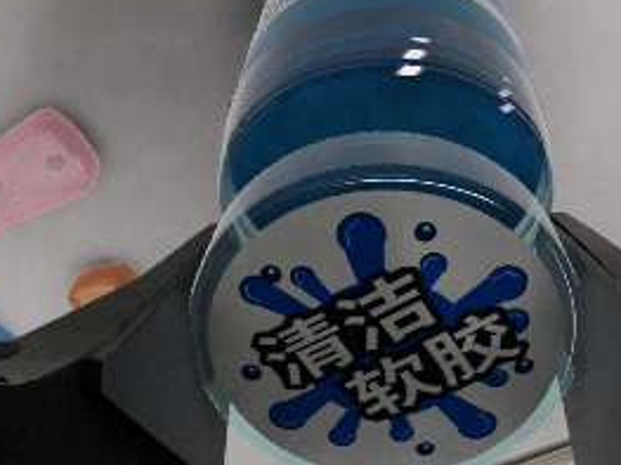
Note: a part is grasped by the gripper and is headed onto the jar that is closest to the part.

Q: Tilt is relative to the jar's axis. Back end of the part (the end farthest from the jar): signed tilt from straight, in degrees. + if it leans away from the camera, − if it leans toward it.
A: -17°
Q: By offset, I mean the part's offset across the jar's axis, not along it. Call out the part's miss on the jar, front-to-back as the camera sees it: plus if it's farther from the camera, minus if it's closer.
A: +9.8 mm
